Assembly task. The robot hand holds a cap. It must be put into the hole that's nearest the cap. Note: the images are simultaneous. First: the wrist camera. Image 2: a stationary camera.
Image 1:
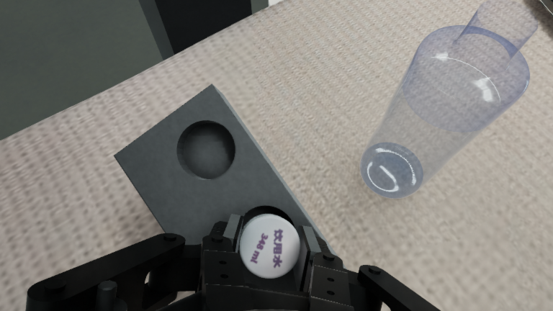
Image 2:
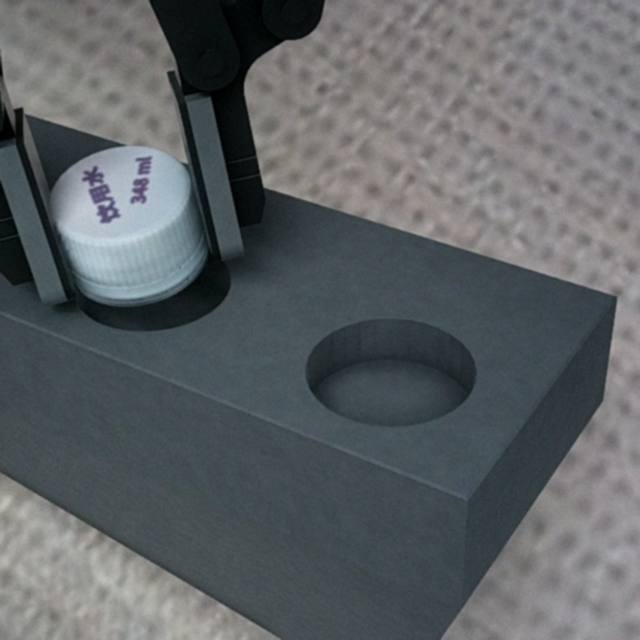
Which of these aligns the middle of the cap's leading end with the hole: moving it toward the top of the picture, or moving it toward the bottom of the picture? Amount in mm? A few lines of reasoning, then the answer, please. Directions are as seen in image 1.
Leading end at (267, 242), hole at (265, 236)
Gap along the axis ≈ 7.0 mm
Pushed straight in, it lands at (268, 240)
Its miss has a component of 3.7 px toward the bottom of the picture
Scale that way ≈ 1.79 px/mm
Offset = 3.7 / 1.79 = 2.1 mm
=> up, 2.1 mm
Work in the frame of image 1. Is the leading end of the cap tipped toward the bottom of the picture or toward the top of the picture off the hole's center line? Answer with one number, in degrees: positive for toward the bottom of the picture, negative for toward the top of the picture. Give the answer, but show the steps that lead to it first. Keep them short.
Leading end at (267, 242)
10 mm back along its center line: (268, 244)
If it were straight, that would be at (265, 246)
The difference has a component of 2.7 px toward the top of the picture
At about 1.96 px/mm, that's 2.7 / 1.96 = 1.4 mm
Its back end leans asin(1.4 / 10) = 8° that way, so its leading end points toward the bottom of the picture
=> 8
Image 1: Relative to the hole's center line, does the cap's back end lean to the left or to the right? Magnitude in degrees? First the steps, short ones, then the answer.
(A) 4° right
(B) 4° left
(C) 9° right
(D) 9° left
Leading end at (267, 242)
10 mm back along its center line: (268, 244)
If it were straight, that would be at (265, 246)
The difference has a component of 2.8 px to the right
At about 1.93 px/mm, that's 2.8 / 1.93 = 1.5 mm
Its back end leans asin(1.5 / 10) = 9° that way, so its leading end points to the left
=> C
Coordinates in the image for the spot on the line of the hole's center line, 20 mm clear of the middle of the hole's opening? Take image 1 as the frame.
(261, 244)
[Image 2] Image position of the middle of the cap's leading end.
(139, 254)
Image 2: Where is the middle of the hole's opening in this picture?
(152, 283)
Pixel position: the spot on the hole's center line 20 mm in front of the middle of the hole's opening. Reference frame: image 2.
(143, 206)
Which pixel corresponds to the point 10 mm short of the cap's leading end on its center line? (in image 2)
(129, 221)
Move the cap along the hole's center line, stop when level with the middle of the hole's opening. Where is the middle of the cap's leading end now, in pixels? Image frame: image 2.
(142, 280)
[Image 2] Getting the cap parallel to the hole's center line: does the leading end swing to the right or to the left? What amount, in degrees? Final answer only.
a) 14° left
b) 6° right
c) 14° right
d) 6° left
d
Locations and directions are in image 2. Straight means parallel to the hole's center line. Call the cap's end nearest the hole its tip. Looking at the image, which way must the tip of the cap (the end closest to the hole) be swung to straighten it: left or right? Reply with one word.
left
